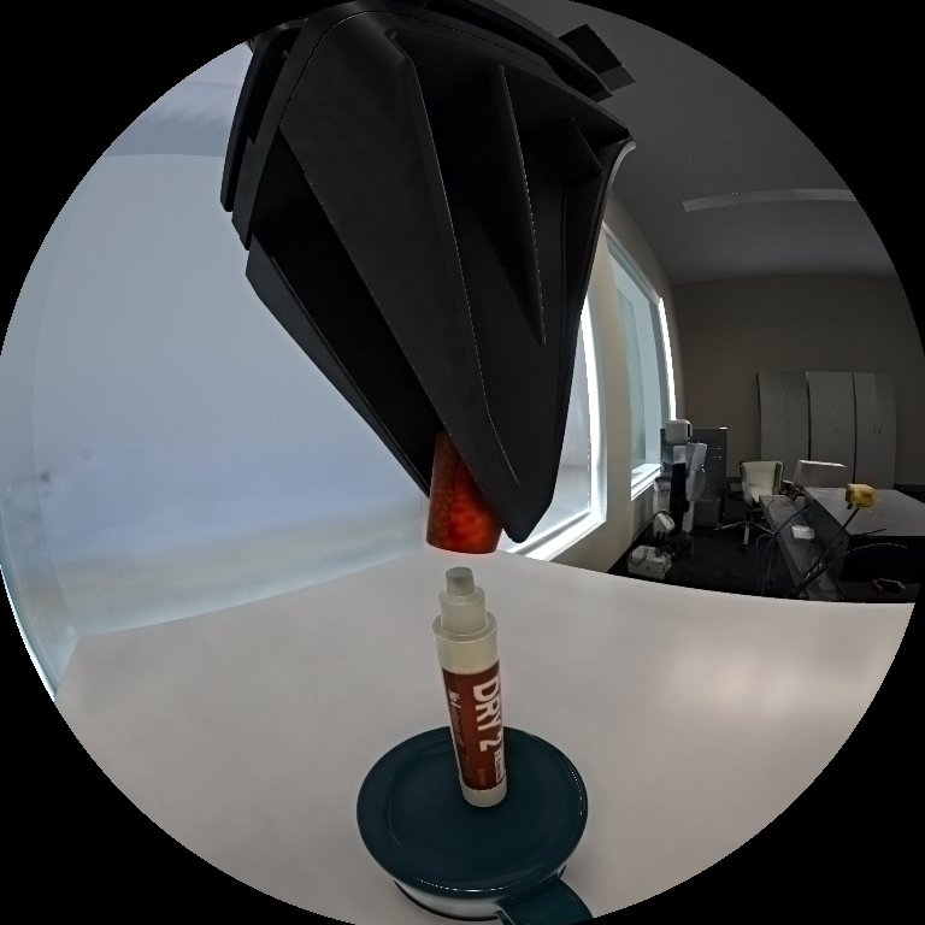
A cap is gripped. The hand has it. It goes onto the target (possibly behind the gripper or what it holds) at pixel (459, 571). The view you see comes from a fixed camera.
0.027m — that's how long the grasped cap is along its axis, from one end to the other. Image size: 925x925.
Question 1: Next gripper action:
Tilt the cap's back end 11.4° to the left and 9.9° nearer to the camera, pivoting on its lower end. Move the cap 11.5 mm further from the camera. Then guide it straight on.
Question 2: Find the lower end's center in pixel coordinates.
x=461, y=545
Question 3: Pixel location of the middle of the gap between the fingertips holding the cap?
x=495, y=511
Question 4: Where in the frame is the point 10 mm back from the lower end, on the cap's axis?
x=467, y=497
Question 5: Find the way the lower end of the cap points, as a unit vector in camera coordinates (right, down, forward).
[-0.14, 0.99, -0.08]
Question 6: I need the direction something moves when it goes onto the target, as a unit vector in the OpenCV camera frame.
[0.06, 0.99, 0.10]
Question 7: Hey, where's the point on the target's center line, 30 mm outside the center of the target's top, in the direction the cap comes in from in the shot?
x=451, y=449
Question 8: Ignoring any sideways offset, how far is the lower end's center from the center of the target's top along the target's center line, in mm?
11.0 mm
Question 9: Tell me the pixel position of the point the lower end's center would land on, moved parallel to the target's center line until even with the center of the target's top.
x=464, y=593
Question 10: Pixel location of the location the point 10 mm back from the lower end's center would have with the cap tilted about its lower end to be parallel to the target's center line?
x=458, y=498
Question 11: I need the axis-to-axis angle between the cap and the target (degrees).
15.1
